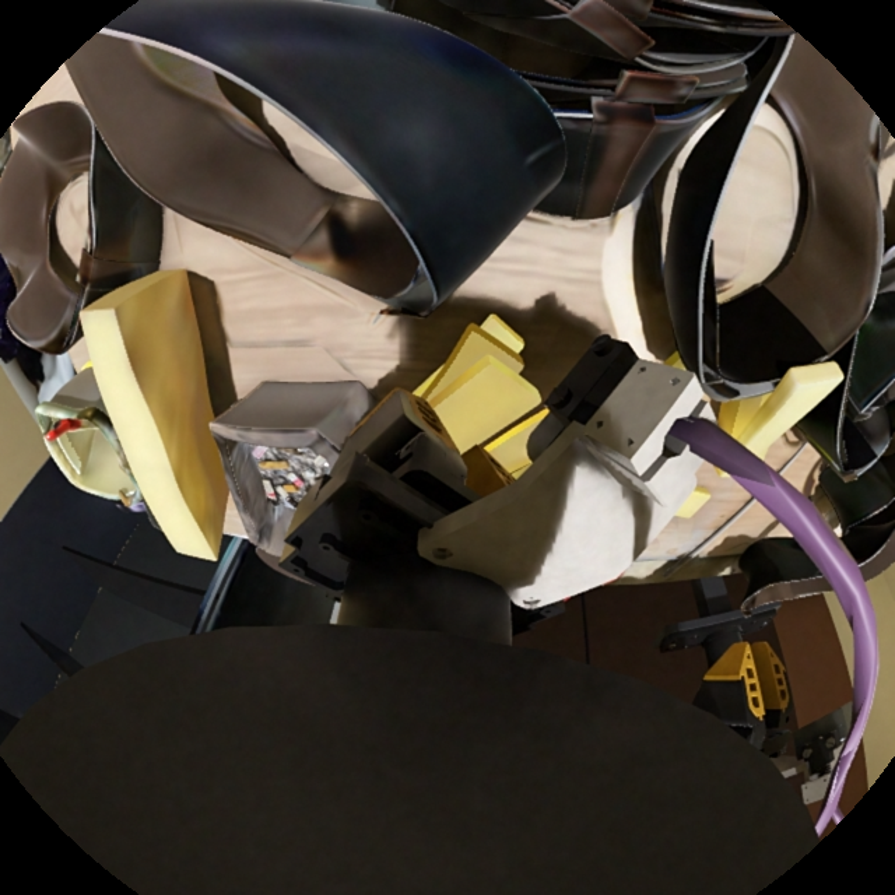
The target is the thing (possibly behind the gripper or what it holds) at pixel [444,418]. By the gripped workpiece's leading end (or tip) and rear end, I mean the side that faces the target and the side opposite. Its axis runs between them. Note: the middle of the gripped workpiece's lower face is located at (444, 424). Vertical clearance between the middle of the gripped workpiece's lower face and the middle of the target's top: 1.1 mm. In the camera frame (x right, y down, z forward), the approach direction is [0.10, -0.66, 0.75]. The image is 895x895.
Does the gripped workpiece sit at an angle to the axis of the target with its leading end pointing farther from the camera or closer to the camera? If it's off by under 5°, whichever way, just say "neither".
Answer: neither
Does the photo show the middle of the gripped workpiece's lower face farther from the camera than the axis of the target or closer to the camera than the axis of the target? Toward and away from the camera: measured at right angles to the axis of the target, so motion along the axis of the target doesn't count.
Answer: farther
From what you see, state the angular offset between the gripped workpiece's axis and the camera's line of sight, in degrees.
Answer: 39°
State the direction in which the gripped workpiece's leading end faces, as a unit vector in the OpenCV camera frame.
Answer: [0.11, -0.67, 0.74]
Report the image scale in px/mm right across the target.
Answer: 1.9
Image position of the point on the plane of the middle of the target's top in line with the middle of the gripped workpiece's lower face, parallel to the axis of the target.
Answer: (444, 422)
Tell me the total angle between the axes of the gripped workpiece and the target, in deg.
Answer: 1°
